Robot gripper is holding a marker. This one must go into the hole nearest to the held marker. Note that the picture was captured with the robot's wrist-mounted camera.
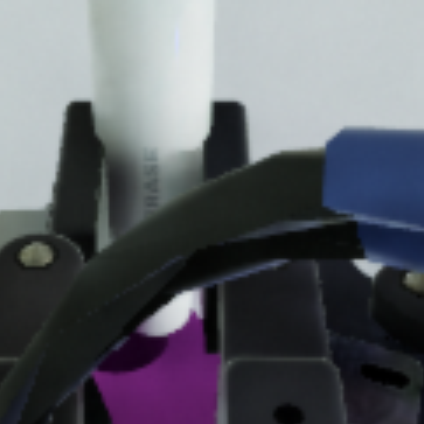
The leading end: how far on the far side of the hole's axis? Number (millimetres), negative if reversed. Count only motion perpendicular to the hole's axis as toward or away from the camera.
4.1

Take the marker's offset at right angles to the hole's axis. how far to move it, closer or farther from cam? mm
closer, 4.1 mm

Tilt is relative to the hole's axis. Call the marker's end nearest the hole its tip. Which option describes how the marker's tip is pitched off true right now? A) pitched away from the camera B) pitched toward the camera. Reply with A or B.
A
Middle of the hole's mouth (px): (117, 336)
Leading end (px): (156, 308)
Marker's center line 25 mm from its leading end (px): (154, 227)
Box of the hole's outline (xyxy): [66, 303, 167, 373]
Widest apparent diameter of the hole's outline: 102 px
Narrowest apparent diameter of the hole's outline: 69 px
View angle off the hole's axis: 48°
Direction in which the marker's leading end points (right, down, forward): [0.01, 0.69, 0.72]
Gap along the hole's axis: 3.2 mm
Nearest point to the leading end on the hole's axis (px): (116, 323)
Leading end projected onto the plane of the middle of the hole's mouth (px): (156, 321)
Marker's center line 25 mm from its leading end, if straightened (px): (154, 199)
